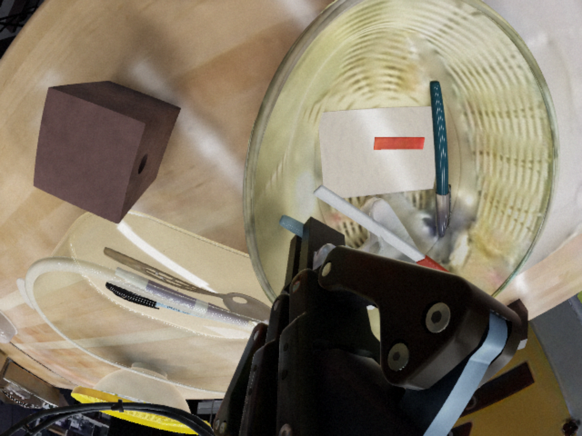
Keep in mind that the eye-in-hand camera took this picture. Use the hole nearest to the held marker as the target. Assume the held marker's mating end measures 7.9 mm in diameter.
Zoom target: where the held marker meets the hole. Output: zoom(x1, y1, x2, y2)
zoom(30, 10, 310, 290)
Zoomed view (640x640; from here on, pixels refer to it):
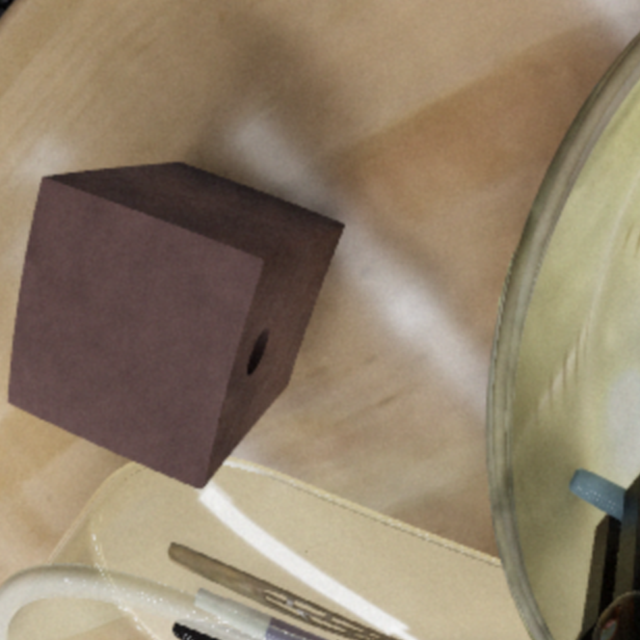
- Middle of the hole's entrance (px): x=258, y=351
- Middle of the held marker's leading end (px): x=572, y=477
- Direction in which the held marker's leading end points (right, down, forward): [-0.86, -0.47, -0.20]
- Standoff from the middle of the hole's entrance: 71.4 mm
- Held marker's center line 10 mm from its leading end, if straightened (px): x=612, y=493
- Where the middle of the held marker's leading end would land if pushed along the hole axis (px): x=261, y=352

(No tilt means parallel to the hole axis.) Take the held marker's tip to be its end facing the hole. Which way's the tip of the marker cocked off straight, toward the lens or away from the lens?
Away

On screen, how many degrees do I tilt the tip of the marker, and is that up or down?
7°, down

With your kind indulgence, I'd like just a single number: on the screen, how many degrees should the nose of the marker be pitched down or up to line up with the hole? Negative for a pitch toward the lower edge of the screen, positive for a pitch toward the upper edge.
-7°
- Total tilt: 9°
